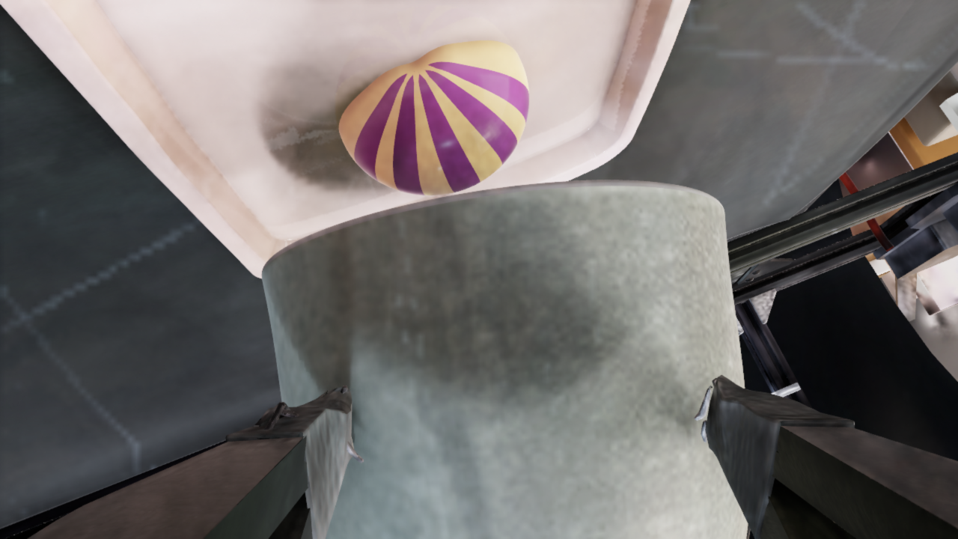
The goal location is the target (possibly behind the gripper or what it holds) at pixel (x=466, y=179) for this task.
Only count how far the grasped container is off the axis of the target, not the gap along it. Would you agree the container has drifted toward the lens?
No
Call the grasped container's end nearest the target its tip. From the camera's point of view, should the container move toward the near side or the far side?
Toward the near side.
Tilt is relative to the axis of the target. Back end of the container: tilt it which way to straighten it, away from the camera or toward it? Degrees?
Toward the camera, 7°
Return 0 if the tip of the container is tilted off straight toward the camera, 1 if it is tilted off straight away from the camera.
0
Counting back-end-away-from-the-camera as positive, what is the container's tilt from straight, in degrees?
7 degrees
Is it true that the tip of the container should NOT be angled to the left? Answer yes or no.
no
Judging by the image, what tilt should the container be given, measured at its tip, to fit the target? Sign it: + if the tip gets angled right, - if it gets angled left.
-15°
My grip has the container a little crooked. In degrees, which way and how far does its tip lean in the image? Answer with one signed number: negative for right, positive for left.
-15°
